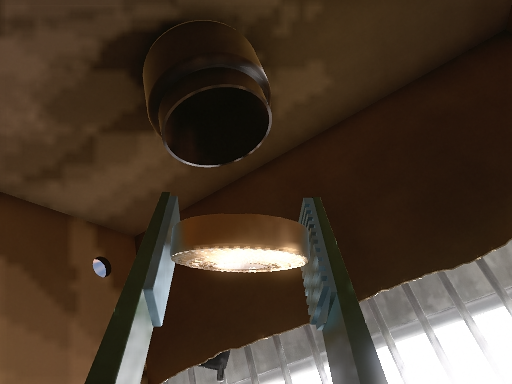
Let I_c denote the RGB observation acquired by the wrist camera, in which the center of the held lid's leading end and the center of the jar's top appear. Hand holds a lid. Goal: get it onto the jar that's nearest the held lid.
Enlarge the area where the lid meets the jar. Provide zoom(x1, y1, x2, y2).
zoom(40, 20, 320, 300)
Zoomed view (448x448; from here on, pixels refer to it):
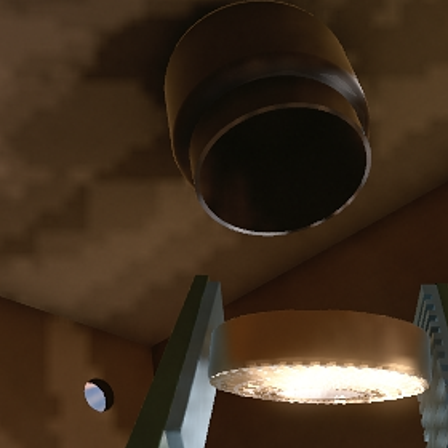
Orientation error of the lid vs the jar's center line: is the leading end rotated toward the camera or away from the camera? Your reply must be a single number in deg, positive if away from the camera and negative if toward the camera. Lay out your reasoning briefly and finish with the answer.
If it were straight, the lid would be seen about 65° from end-on
It's seen about 76° from end-on
Its back end leans 76 - 65 = 11° away from the camera, so its leading end points toward the camera
=> -11
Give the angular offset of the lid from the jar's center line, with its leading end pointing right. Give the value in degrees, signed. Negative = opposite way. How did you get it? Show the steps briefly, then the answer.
Leading end at (321, 340)
10 mm back along its center line: (320, 379)
If it were straight, that would be at (331, 375)
The difference has a component of 11.9 px left
At about 4.05 px/mm, that's 11.9 / 4.05 = 2.9 mm
Its back end leans asin(2.9 / 10) = 17° that way, so its leading end points right
=> 17
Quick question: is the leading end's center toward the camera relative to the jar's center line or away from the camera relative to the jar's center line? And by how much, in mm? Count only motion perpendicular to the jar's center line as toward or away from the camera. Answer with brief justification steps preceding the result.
Leading end at (321, 340), jar at (286, 178)
Gap along the axis ≈ 37.7 mm
Pushed straight on, it lands at (290, 228)
Its miss has a component of 49.6 px away from the camera
Scale that way ≈ 2.38 px/mm
Offset = 49.6 / 2.38 = 20.8 mm
=> 20.8 mm away
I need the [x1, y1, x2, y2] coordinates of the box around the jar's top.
[194, 103, 371, 234]
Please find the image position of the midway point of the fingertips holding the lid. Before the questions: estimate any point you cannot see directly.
(321, 314)
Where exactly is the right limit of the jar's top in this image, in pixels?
(372, 154)
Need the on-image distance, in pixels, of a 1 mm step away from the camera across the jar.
2.7
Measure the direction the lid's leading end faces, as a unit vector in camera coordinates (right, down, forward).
[0.01, -0.93, 0.36]
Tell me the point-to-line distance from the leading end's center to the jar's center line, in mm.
21.0
